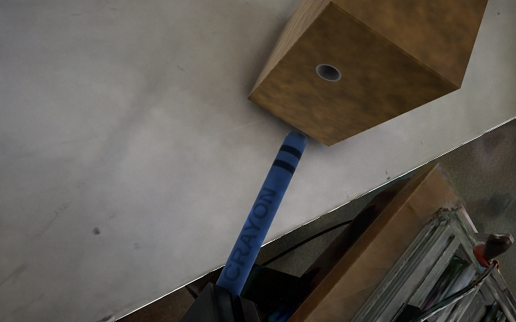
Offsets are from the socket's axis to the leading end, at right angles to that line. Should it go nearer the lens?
No
